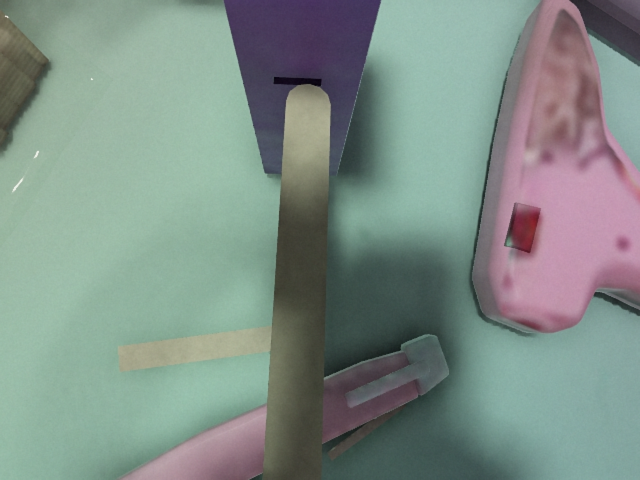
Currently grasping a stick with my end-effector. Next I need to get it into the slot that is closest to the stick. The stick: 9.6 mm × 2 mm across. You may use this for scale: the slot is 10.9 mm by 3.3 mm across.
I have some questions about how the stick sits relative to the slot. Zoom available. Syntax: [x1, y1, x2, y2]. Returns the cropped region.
[220, 10, 460, 250]
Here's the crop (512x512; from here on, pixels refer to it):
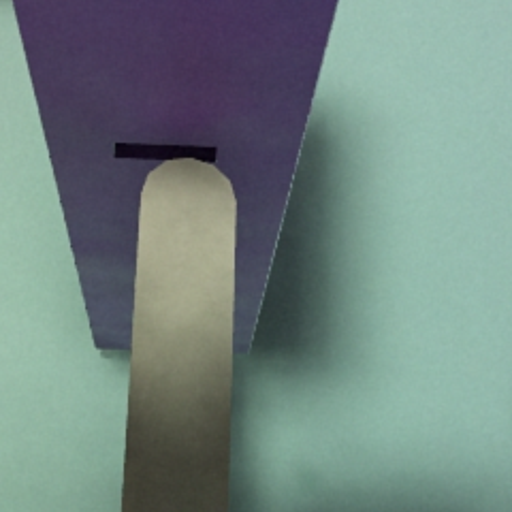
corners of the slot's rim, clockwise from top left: (112, 142), (217, 146), (215, 162), (113, 158)
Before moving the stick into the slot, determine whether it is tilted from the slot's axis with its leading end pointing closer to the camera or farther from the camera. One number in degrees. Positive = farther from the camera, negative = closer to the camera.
+10
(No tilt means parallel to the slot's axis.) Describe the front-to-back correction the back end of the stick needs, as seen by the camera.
Leaning away from the camera
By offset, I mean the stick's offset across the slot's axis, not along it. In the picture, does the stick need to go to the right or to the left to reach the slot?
It needs to go to the left.
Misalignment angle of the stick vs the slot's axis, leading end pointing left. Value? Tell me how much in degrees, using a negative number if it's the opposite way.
-1
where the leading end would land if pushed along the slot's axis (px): (190, 144)
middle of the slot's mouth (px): (164, 152)
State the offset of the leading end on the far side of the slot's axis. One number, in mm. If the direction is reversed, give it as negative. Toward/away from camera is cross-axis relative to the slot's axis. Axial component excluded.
-2.0
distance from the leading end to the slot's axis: 3.3 mm
